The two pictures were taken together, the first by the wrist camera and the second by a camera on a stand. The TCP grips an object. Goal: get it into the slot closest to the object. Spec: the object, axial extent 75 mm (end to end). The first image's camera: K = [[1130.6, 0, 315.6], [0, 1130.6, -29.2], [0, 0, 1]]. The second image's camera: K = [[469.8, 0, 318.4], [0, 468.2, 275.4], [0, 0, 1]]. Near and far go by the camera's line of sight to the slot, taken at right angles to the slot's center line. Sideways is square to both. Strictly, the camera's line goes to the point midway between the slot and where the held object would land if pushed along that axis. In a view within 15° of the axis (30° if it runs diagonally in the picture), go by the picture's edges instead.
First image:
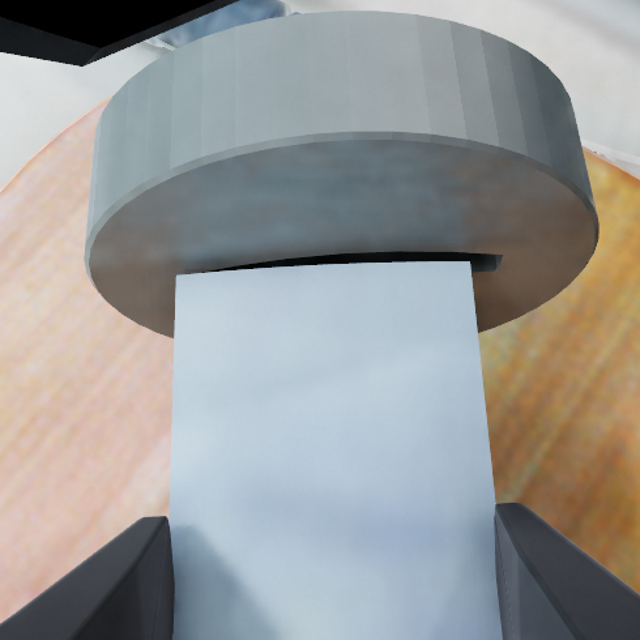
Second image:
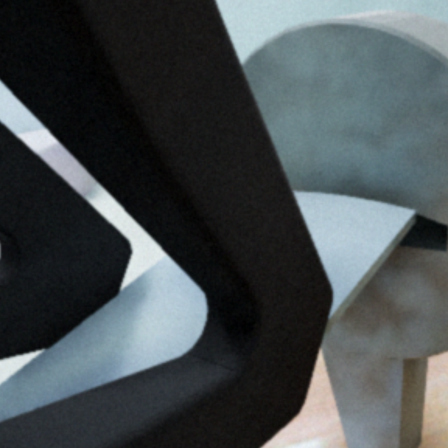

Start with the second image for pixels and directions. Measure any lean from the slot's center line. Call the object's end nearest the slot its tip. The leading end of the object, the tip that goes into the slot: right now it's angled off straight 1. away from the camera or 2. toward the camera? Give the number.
2

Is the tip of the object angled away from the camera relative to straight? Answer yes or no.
no

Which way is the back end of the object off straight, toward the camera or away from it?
Away from the camera, by 6°.

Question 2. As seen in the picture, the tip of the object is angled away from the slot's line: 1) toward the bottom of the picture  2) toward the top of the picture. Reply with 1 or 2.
2

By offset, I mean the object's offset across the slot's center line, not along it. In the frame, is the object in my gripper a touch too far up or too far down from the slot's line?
up

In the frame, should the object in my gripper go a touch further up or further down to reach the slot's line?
down
